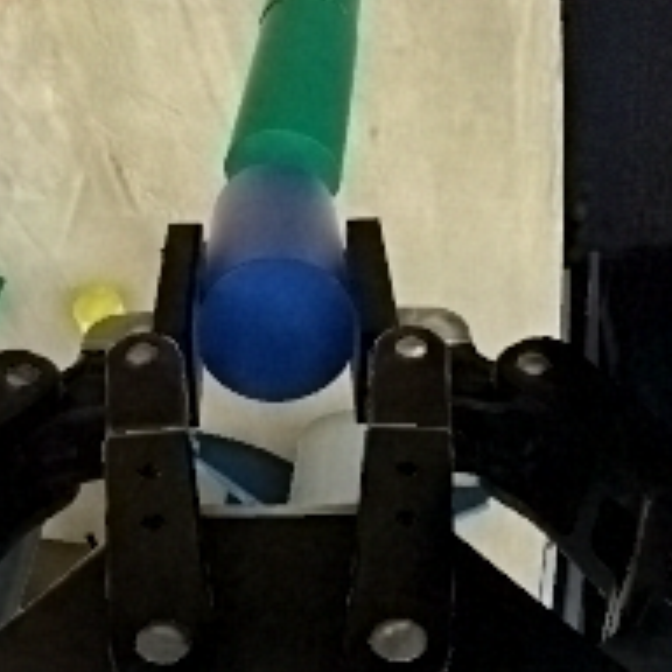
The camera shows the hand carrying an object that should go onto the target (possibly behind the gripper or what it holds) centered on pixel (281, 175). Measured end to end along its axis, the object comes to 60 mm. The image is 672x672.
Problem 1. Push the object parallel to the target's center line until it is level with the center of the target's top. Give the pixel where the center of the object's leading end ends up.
(283, 176)

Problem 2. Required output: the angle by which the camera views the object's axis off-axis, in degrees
20°

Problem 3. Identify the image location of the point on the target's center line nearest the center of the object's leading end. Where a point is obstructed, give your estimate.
(272, 220)

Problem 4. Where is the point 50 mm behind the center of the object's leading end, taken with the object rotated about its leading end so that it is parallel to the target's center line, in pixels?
(236, 396)

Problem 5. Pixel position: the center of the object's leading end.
(274, 221)

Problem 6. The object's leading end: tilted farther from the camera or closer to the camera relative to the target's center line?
Farther

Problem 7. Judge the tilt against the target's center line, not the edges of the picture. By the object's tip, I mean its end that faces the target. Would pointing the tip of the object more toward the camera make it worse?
No

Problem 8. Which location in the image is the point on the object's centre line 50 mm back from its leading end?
(276, 310)

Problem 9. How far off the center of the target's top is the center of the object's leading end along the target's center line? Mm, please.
15 mm

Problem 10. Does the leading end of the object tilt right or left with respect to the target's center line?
Left
